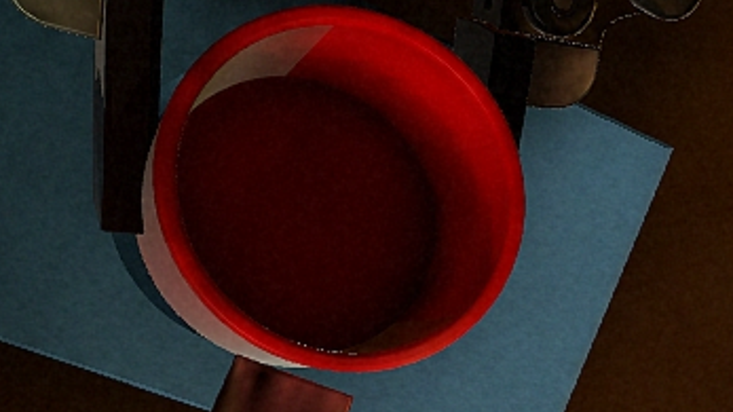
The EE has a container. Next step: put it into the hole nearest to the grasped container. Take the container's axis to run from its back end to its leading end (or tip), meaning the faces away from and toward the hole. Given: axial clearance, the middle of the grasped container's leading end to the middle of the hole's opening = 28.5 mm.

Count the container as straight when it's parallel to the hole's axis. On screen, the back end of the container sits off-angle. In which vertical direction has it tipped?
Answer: Up
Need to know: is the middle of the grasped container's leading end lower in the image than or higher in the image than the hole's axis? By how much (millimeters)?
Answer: Lower, 1 mm
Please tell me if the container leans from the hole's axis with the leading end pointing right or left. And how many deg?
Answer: Left, 15°
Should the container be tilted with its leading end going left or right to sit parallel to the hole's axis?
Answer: Right
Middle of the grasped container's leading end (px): (299, 218)
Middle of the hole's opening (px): (267, 208)
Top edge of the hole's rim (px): (257, 58)
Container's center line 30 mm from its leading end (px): (345, 195)
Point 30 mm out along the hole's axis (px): (252, 211)
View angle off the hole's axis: 5°
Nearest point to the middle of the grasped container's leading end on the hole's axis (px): (253, 211)
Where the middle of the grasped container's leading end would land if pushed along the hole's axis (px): (307, 214)
